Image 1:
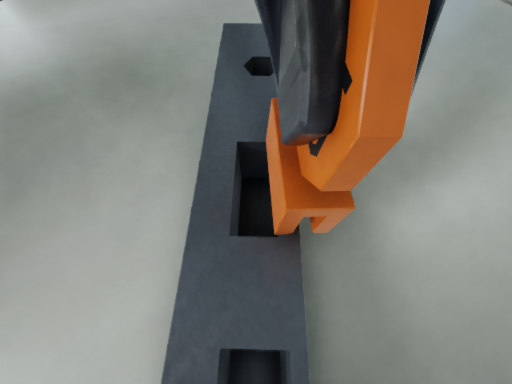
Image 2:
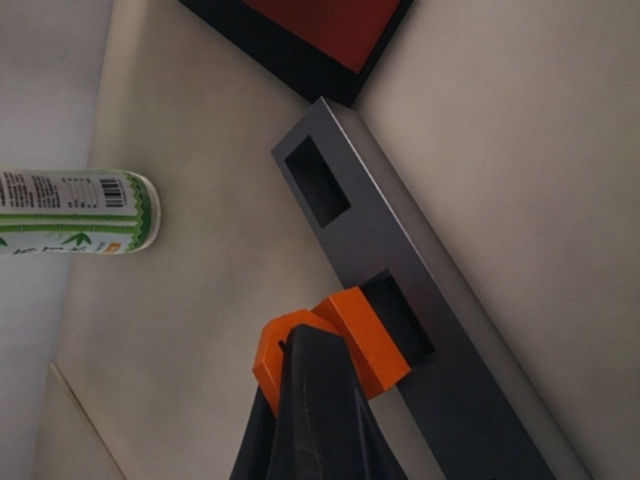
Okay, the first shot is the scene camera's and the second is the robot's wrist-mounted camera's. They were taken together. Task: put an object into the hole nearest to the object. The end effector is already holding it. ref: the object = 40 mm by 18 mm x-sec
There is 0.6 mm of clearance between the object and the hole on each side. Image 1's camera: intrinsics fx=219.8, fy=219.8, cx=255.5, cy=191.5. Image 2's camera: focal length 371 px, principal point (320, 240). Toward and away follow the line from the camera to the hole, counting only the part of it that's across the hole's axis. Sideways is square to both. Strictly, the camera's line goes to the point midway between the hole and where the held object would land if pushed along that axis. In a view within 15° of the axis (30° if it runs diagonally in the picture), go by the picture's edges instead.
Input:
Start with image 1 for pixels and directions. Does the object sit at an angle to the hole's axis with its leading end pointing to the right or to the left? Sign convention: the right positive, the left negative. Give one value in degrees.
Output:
-3

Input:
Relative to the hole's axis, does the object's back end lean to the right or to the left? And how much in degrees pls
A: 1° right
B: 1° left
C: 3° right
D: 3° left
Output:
C

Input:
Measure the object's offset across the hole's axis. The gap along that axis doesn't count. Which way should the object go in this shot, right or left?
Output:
It should go left.

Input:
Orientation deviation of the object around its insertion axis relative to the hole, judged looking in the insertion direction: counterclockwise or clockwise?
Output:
counterclockwise

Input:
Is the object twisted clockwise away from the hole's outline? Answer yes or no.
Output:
No

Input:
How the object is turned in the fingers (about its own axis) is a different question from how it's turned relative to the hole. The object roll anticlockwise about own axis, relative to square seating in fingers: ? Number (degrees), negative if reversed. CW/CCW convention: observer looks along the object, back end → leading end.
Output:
3
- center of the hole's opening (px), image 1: (258, 183)
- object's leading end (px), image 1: (293, 181)
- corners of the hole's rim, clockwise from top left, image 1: (237, 141), (282, 142), (285, 237), (229, 235)
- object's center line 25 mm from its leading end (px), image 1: (312, 135)
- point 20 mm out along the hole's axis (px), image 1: (258, 151)
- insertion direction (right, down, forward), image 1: [0.00, 0.46, 0.89]
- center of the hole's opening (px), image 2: (394, 322)
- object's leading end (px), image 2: (369, 335)
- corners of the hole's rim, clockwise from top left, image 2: (354, 289), (387, 268), (441, 360), (402, 376)
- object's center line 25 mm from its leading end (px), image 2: (335, 354)
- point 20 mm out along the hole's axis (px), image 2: (372, 334)
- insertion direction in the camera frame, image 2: [0.58, -0.05, 0.81]
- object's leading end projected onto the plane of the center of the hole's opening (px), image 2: (371, 334)
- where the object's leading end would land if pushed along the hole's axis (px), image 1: (292, 184)
